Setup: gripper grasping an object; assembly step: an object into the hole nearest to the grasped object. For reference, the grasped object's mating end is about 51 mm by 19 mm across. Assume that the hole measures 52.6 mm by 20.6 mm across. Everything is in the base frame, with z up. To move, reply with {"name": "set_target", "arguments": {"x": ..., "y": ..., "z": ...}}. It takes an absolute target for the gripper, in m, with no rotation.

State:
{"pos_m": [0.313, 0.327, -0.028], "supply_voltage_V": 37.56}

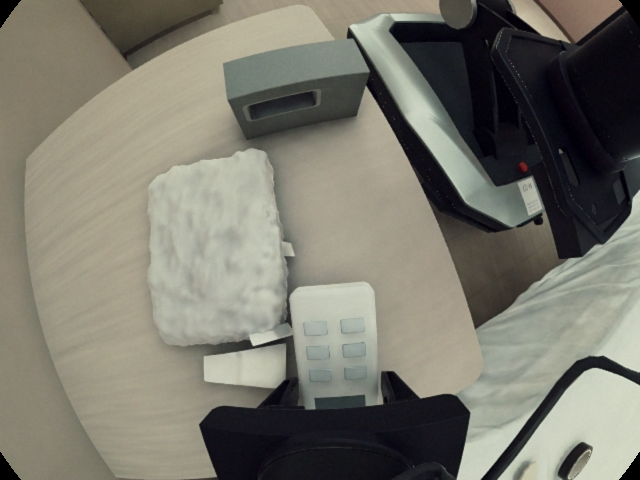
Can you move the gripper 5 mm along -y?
{"name": "set_target", "arguments": {"x": 0.313, "y": 0.322, "z": -0.028}}

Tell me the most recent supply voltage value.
37.56 V
